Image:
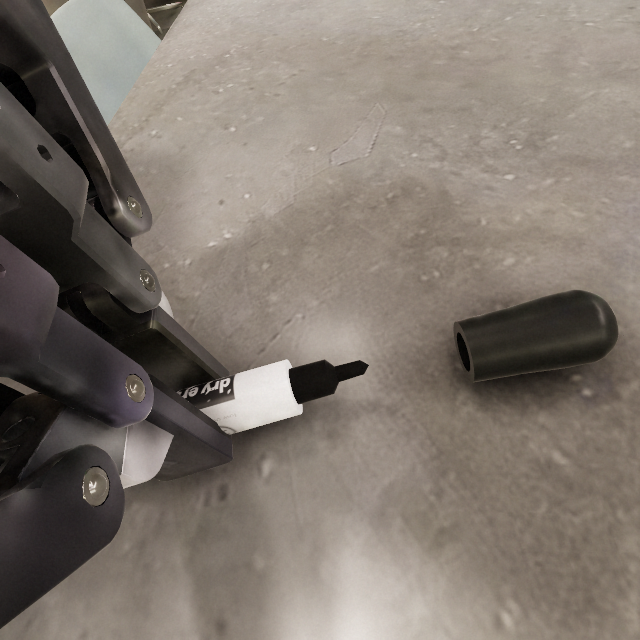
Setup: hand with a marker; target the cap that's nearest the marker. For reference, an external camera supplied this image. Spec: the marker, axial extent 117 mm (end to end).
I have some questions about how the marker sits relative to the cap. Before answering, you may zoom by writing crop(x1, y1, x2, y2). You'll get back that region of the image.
crop(210, 170, 520, 480)
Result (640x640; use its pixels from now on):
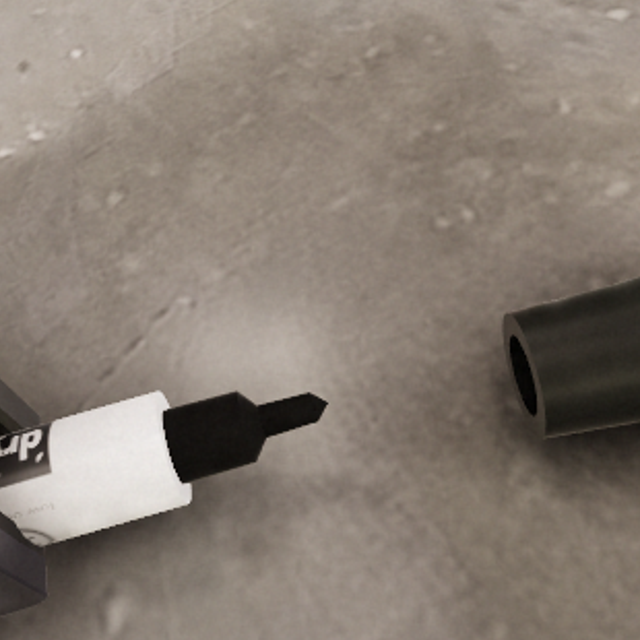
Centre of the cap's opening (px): [523, 375]
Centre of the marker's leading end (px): [328, 402]
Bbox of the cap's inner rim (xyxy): [509, 334, 537, 416]
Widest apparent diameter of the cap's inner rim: 85 px
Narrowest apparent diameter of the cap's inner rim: 17 px
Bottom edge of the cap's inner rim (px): [534, 416]
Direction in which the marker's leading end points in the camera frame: [0.96, -0.28, -0.06]
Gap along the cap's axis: 25 mm
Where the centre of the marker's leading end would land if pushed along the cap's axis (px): [520, 359]
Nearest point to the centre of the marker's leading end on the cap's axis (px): [332, 417]
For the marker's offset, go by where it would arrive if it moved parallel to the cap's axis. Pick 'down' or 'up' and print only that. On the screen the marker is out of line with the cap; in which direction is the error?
up
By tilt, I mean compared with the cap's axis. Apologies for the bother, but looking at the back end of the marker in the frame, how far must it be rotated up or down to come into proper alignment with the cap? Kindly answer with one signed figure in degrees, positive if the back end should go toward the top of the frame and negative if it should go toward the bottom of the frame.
+3°
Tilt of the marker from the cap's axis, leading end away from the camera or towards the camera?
Away
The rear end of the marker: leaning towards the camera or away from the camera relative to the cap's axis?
Towards
